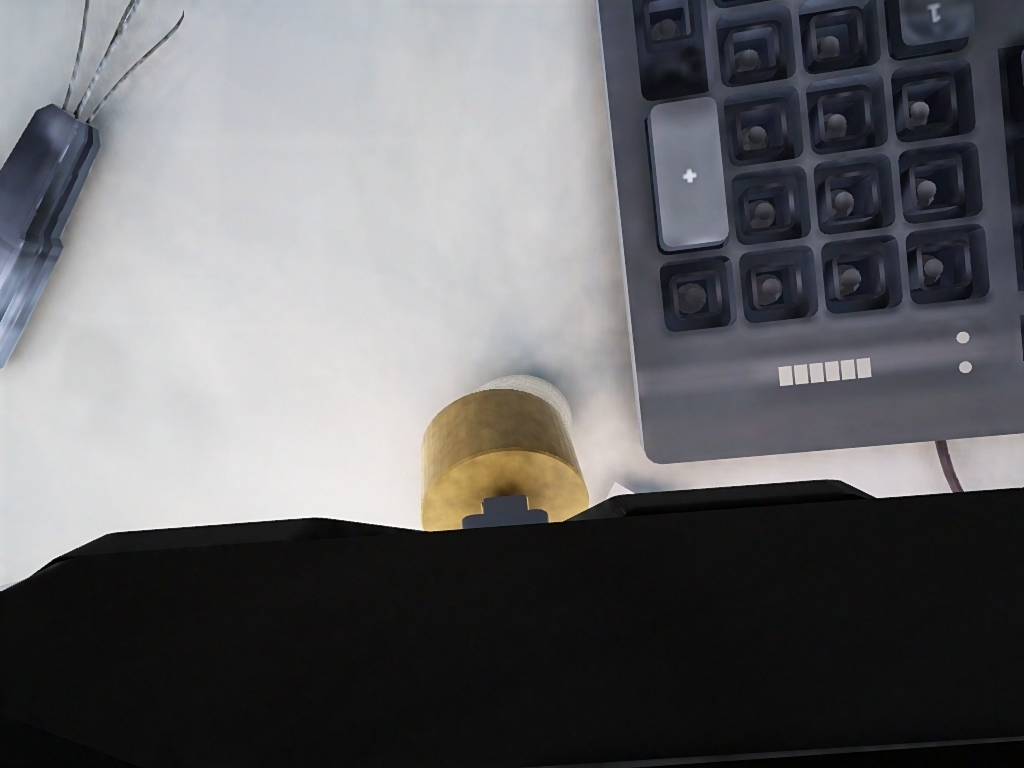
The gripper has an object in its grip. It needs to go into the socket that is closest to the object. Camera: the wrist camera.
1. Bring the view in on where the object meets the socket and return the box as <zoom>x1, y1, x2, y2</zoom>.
<zoom>450, 430, 560, 540</zoom>
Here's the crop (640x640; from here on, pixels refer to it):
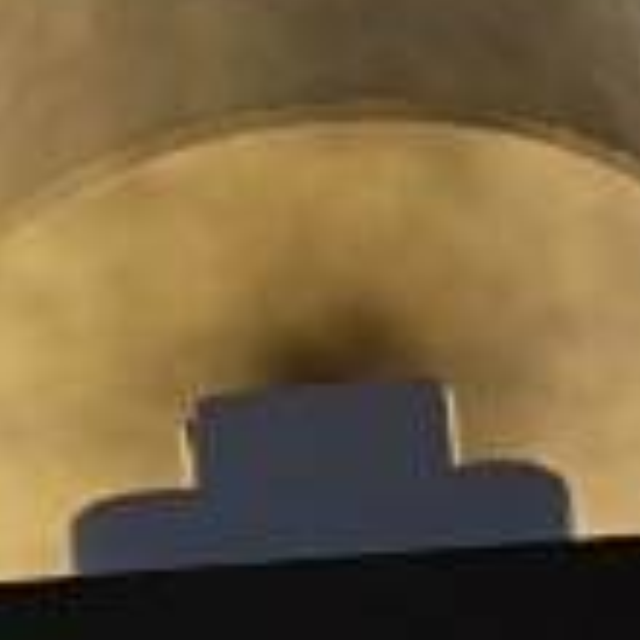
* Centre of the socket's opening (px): (327, 496)
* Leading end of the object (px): (328, 460)
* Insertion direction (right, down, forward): [-0.12, -0.55, 0.83]
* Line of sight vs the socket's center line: 46.2 degrees
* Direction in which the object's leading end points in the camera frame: [-0.05, -0.68, 0.73]
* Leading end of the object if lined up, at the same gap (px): (333, 531)

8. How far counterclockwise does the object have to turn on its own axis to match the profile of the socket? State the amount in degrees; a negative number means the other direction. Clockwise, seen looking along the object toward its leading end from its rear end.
0.2

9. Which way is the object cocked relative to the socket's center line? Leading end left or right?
Right

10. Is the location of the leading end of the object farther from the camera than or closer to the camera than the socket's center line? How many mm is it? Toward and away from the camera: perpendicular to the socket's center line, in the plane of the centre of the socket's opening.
Closer, 3 mm

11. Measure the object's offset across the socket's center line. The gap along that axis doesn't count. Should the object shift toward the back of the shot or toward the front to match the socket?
Toward the back

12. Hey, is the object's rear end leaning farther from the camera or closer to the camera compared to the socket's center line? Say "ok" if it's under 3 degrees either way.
Farther
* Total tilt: 10.1 degrees
